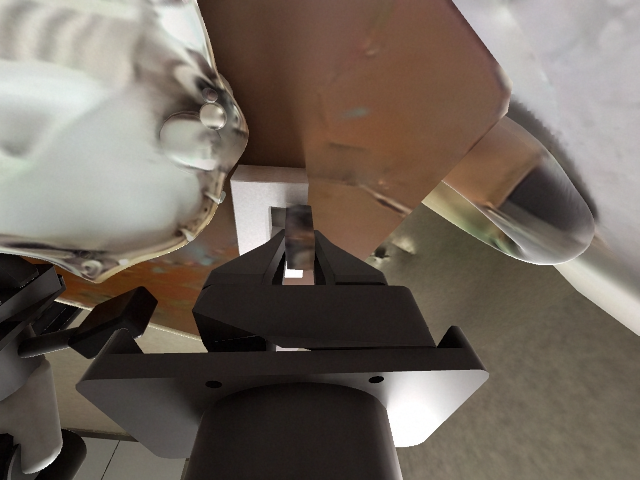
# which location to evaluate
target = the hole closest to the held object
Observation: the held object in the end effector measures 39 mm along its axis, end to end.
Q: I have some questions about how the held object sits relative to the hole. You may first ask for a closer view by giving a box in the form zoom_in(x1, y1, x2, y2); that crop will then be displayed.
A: zoom_in(250, 170, 360, 280)
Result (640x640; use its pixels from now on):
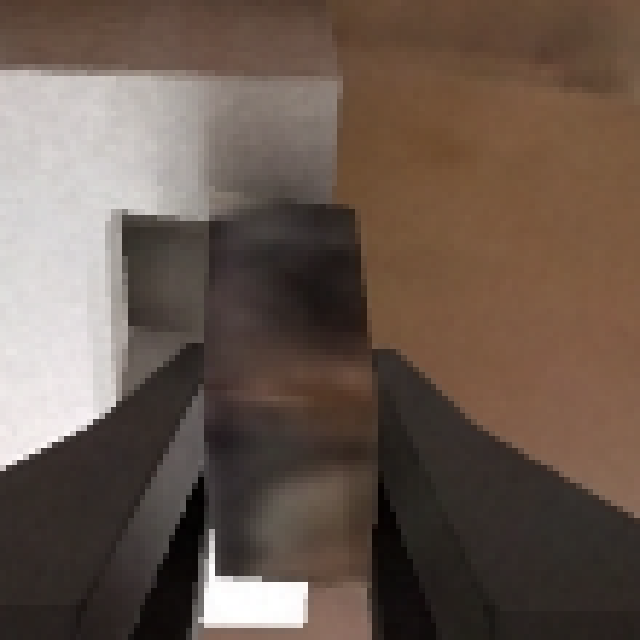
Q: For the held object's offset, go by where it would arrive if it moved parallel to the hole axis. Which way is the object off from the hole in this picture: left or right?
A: right
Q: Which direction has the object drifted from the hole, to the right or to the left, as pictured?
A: It has drifted to the right.
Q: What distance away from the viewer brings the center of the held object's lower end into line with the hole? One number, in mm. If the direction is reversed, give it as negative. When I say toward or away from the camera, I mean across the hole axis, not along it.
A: +5
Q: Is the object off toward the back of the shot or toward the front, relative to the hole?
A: Toward the front
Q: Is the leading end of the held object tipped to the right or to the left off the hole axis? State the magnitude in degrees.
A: 0°
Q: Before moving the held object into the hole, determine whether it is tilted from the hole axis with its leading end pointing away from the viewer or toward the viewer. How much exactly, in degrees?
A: 2° away
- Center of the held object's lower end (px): [282, 297]
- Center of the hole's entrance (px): [195, 327]
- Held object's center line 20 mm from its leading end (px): [288, 378]
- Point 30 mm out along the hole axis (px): [190, 467]
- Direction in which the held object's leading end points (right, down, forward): [-0.11, -0.53, 0.84]
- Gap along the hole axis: 1 mm
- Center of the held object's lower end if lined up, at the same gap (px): [195, 331]
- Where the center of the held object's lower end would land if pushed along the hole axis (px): [282, 293]
